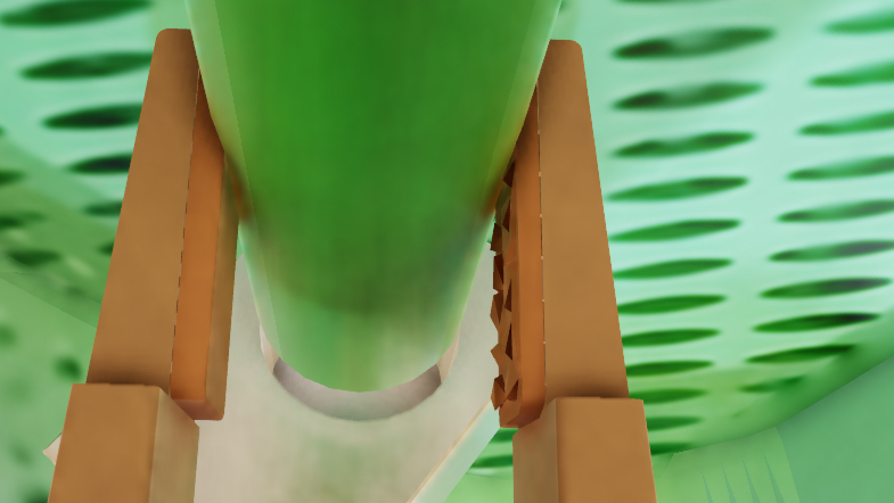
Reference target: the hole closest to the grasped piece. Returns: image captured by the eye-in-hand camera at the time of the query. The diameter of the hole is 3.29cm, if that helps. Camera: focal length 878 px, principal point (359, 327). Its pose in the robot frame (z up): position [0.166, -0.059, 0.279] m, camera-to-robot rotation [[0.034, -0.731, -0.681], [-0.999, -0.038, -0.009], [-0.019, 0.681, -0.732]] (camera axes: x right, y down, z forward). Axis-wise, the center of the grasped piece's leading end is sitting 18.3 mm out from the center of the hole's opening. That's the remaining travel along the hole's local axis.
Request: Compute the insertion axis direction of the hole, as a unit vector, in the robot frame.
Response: [-0.94, 0.00, -0.35]
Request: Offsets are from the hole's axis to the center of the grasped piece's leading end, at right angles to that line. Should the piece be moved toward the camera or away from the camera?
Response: away from the camera
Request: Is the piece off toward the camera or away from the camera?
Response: toward the camera
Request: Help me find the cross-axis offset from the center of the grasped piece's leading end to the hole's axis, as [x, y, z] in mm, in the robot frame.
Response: [1.3, -0.3, -3.5]
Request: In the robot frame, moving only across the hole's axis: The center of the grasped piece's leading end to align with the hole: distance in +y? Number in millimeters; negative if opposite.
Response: -0.3
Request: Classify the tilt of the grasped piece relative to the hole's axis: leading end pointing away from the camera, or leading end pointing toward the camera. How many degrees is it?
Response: 4.2 deg away
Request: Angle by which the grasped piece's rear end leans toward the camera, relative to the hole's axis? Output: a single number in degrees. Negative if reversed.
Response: 4.2
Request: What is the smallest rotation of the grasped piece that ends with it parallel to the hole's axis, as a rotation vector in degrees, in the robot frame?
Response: [0, 4, 0]
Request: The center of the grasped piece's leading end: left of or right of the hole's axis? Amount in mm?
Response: 0.2 mm left
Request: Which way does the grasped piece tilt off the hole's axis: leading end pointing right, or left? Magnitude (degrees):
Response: 0.4 deg right
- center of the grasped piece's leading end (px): (360, 292)
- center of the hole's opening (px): (359, 327)
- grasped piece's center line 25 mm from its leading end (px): (363, 203)
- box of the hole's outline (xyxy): [259, 242, 459, 421]
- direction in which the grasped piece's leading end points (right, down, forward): [-0.01, 0.39, 0.92]
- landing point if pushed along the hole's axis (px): (357, 347)
